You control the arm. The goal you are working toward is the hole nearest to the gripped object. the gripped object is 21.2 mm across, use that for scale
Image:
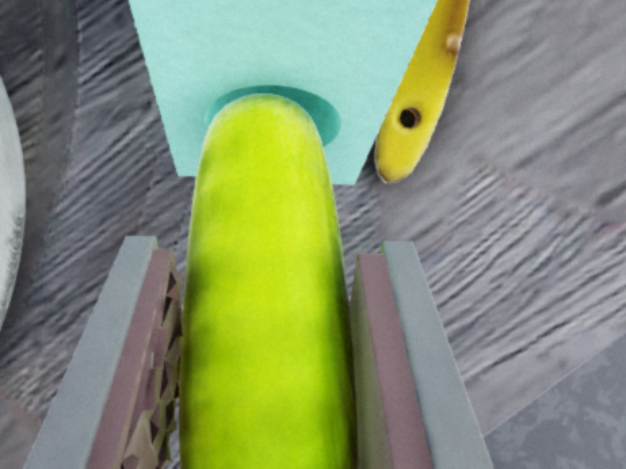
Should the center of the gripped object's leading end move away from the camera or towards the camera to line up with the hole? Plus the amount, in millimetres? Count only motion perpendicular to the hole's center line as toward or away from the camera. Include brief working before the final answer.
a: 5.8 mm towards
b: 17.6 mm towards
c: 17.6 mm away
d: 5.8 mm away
Leading end at [261, 110], hole at [272, 125]
Gap along the axis ≈ 0.9 mm
Pushed straight in, it lands at [261, 105]
Its miss has a component of 19.1 px towards the camera
Scale that way ≈ 3.27 px/mm
Offset = 19.1 / 3.27 = 5.8 mm
Final answer: d

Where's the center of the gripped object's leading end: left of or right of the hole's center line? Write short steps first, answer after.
Leading end at [261, 110], hole at [272, 125]
Gap along the axis ≈ 0.9 mm
Pushed straight in, it lands at [261, 105]
Its miss has a component of 12.0 px left
Scale that way ≈ 6.09 px/mm
Offset = 12.0 / 6.09 = 2.0 mm
Final answer: left

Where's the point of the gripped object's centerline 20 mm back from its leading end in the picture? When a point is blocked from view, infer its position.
[264, 231]

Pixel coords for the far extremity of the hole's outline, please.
[270, 156]

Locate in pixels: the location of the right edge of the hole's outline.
[340, 128]

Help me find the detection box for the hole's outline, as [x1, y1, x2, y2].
[205, 85, 340, 157]

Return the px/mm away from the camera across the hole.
3.1

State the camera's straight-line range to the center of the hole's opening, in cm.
8.5 cm

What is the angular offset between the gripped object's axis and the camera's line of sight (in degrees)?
57

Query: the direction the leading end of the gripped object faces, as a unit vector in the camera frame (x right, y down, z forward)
[-0.03, -0.87, 0.49]
